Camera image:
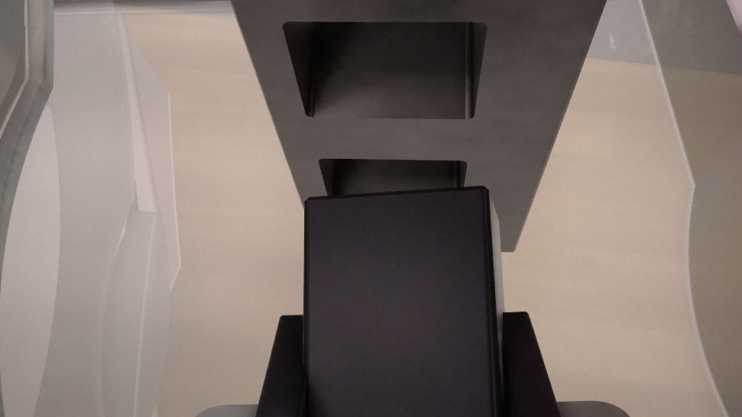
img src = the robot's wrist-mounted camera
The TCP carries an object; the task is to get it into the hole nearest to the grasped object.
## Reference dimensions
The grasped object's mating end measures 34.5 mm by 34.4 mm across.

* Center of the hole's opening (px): (386, 75)
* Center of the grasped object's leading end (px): (408, 208)
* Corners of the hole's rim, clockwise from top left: (280, 21), (487, 22), (473, 119), (306, 117)
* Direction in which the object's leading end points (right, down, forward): [-0.02, -0.98, 0.21]
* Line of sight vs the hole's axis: 60°
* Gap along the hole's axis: 0.026 m
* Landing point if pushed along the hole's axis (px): (411, 94)
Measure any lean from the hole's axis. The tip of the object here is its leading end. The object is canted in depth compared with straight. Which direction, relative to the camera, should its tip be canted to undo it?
Away from the camera
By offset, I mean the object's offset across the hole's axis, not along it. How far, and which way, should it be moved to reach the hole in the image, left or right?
5 mm left
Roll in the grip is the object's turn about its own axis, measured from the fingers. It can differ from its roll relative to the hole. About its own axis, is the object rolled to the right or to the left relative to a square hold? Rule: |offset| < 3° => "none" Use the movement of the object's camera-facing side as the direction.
Left
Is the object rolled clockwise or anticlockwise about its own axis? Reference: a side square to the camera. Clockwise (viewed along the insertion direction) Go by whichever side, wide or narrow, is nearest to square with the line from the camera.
Anticlockwise
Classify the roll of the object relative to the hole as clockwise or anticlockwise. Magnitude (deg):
9° anticlockwise
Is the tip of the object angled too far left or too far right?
Too far left
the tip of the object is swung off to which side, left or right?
left
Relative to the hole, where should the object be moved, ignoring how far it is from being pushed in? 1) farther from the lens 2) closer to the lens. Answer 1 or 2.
2
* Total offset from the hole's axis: 0.009 m
